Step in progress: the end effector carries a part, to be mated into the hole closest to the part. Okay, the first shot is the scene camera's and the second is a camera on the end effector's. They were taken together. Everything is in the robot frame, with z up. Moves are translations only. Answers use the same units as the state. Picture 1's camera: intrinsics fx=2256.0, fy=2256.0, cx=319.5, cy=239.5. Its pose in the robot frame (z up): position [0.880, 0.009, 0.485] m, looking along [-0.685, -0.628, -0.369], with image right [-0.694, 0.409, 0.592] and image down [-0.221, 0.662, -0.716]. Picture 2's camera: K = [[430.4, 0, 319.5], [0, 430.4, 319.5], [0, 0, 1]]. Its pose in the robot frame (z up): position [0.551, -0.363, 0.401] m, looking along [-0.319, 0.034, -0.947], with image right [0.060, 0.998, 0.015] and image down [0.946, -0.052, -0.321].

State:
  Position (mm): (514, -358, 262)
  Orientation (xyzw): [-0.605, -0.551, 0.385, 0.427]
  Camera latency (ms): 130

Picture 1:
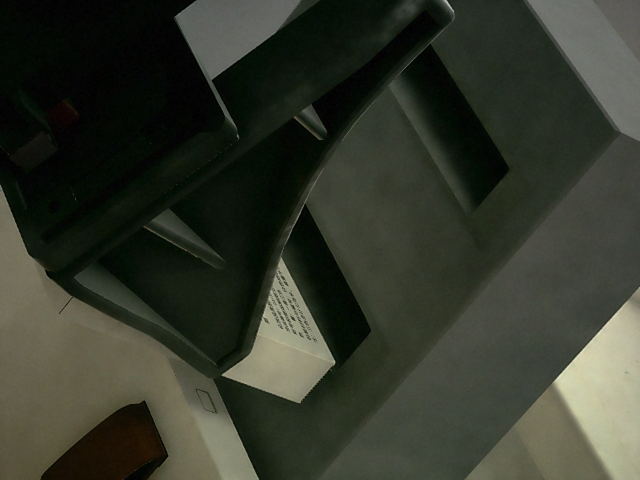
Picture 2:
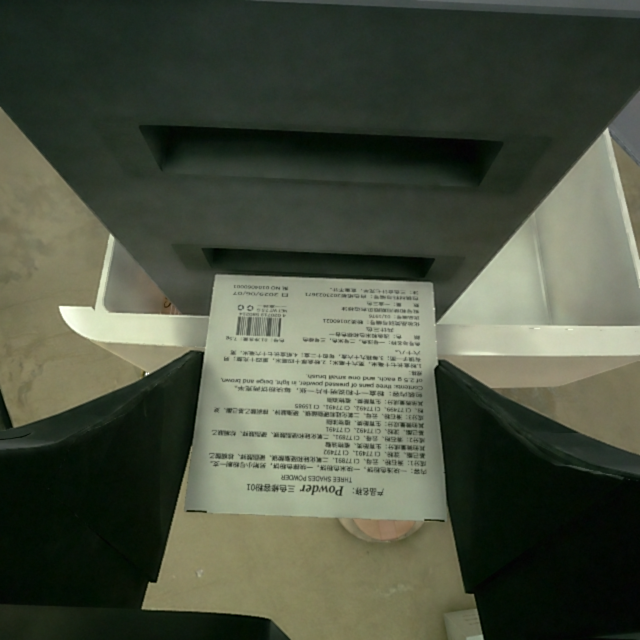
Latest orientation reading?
[-0.605, -0.551, 0.385, 0.427]

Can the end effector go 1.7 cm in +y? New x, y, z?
(514, -341, 262)
